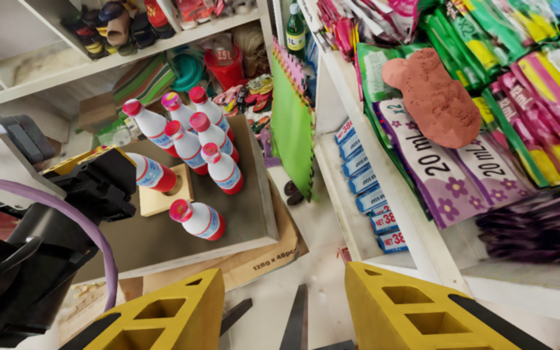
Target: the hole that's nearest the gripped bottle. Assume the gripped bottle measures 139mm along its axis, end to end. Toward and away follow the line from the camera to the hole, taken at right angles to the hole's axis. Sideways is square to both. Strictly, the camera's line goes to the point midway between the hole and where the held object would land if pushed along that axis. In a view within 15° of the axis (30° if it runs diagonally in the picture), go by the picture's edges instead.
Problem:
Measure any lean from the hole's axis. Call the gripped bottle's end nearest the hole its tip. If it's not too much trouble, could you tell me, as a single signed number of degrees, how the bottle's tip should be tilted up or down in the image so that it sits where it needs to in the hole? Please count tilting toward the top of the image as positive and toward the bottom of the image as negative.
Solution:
-3.5°
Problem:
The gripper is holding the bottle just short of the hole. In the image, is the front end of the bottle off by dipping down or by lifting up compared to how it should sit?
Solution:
up
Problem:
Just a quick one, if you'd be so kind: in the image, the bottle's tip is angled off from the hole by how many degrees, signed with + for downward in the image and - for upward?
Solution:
-3.5°
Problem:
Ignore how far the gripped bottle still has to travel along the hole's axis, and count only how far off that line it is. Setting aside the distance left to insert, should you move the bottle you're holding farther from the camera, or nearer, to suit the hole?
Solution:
Nearer
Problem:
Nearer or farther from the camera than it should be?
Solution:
farther
